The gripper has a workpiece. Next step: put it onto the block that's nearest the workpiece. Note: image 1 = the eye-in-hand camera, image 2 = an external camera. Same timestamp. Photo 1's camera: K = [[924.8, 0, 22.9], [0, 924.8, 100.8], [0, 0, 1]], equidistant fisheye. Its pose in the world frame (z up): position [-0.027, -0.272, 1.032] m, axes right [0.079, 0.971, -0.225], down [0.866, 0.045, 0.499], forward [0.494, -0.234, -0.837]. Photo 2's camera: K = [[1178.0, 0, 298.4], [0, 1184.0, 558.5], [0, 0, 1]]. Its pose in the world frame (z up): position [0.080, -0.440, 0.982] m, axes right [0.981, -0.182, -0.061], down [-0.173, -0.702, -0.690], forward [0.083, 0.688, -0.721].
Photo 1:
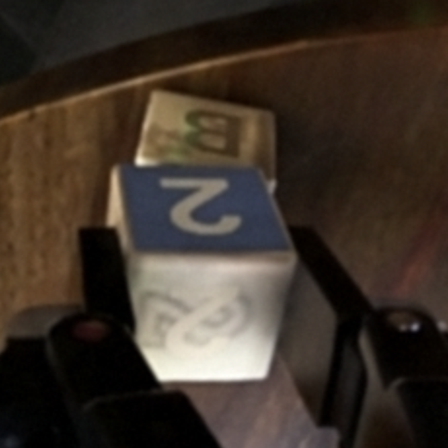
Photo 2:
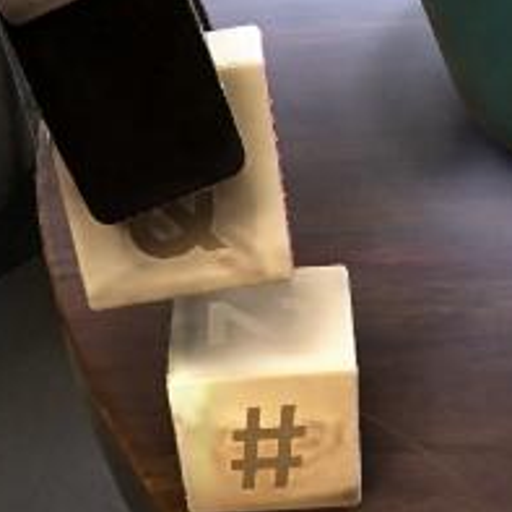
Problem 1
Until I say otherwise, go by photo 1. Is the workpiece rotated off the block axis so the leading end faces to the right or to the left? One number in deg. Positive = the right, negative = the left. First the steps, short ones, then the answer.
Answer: Leading end at [179, 226]
20 mm back along its center line: [194, 288]
If it were straight, that would be at [168, 292]
The difference has a component of 24.9 px to the right
At about 5.43 px/mm, that's 24.9 / 5.43 = 4.6 mm
Its tail end leans asin(4.6 / 20) = 13° that way, so its leading end points to the left
Answer: -13
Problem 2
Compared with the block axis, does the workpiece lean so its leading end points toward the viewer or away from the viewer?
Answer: Away
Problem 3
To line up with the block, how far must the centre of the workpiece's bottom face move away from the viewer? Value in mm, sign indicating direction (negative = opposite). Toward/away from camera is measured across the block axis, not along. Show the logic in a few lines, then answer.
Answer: Photo 1: leading end at [179, 226], block at [193, 224]
Photo 2: leading end at [194, 263], block at [260, 318]
Let g be the gap along the axis, d the offset away from photo 1's camera, and s the offset to the right in photo 1
s ≈ -3.0 mm
In photo 1 it looks 0.7 mm out along the axis: 0.61 g + 0.79 d + 0.01 s = 0.7
In photo 2 it looks 9.0 mm out along the axis: 0.82 g + 0.01 d + 0.57 s = 9.0
Solving: g = 13.2 mm, d = -9.2 mm
Answer: 9.2
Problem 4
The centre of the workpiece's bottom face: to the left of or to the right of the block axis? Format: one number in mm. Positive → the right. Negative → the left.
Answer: -3.0
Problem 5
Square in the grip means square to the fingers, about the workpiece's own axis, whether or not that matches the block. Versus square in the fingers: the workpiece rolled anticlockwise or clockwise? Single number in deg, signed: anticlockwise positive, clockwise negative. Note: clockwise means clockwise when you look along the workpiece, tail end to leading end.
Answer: -1
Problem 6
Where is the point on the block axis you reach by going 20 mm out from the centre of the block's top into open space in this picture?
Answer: [186, 284]
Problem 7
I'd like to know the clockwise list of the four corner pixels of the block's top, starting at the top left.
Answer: [137, 156], [275, 182], [245, 286], [118, 261]
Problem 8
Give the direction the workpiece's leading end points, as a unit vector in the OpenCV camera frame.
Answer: [0.00, -0.46, 0.89]
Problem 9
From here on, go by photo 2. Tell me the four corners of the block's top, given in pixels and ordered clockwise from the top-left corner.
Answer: [173, 273], [347, 261], [357, 368], [164, 380]
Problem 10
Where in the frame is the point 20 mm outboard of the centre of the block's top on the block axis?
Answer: [249, 205]
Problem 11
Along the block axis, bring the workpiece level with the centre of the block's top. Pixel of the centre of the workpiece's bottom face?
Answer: [204, 335]
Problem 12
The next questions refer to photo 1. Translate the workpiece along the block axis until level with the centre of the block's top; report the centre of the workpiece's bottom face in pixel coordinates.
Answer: [184, 188]
